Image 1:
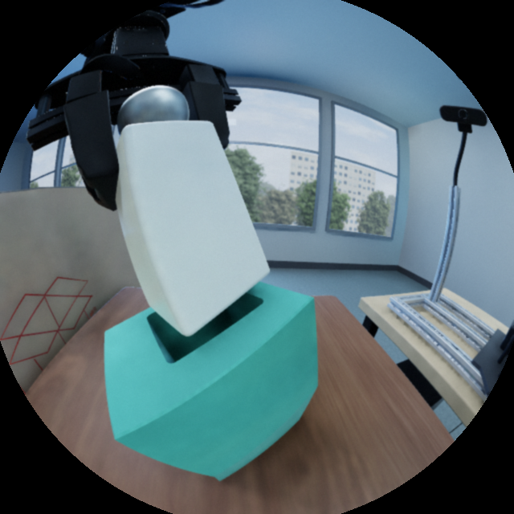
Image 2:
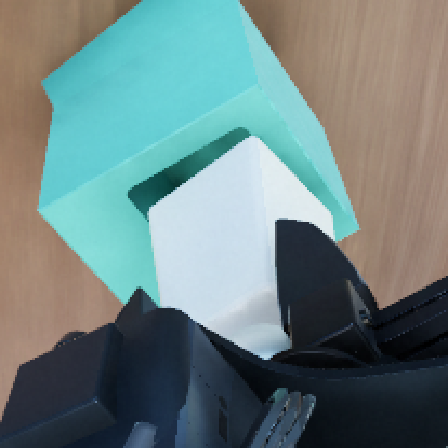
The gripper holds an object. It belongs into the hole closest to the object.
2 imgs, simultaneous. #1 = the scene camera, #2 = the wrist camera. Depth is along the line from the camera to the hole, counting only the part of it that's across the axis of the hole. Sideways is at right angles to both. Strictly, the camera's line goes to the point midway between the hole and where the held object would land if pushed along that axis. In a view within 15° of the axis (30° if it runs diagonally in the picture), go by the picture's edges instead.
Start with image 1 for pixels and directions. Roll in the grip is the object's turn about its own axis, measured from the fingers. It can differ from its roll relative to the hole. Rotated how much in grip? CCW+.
+9°
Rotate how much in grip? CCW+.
-9°
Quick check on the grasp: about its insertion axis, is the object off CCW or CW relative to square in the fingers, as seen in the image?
CCW
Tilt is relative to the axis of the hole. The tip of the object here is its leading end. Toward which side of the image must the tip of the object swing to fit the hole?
Left
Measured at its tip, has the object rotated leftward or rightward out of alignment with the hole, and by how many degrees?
Rightward, 2°
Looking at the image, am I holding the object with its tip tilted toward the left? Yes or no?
No
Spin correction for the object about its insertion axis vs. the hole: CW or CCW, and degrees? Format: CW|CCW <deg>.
CW 8
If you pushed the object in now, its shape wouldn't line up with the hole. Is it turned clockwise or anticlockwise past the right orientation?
It's turned anticlockwise past it.
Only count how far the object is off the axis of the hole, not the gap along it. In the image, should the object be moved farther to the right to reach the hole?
No
